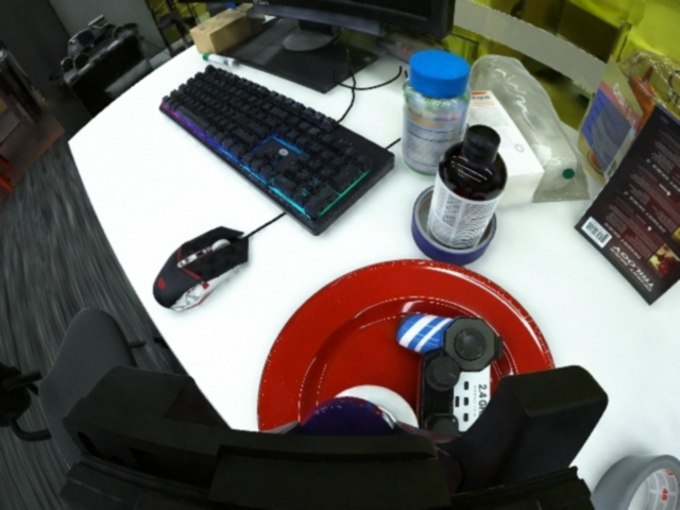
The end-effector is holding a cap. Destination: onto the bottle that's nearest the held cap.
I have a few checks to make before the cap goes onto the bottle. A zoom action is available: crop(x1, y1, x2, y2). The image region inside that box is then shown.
crop(240, 330, 420, 510)
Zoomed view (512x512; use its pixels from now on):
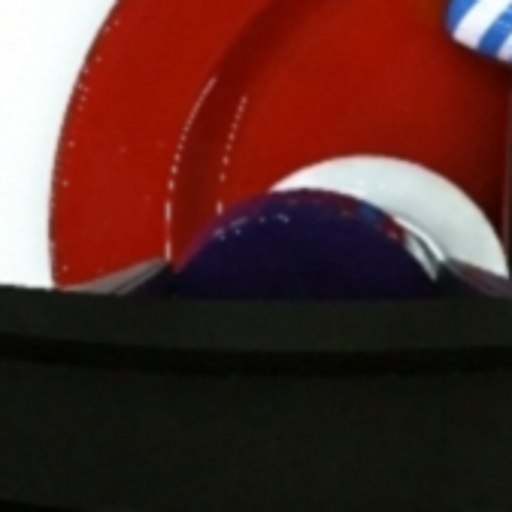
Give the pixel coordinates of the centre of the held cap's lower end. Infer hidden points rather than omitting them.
(303, 312)
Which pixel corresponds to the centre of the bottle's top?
(358, 304)
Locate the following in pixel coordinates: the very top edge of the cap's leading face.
(302, 187)
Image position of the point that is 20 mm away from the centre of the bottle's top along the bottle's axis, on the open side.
(354, 312)
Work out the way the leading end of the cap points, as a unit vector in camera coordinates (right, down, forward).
[0.02, 0.18, 0.98]
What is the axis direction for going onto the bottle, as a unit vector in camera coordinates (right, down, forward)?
[0.11, 0.46, 0.88]
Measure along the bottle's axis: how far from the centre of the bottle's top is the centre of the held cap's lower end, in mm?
Unclear from nearly end-on: probably 7 to 26 mm. A look from the side would settle it.
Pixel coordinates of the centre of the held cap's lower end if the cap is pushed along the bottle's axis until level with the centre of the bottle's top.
(309, 307)
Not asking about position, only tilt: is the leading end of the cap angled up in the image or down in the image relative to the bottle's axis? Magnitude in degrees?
Unclear from this view: probably between 33° up and 4° down. I'd look again from closer, or from another side.
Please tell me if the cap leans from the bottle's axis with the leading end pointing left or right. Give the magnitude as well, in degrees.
Hard to tell from this view: somewhere between 22° left and 14° right. A closer look or another angle would help.
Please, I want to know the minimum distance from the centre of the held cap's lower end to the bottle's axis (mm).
9.3 mm
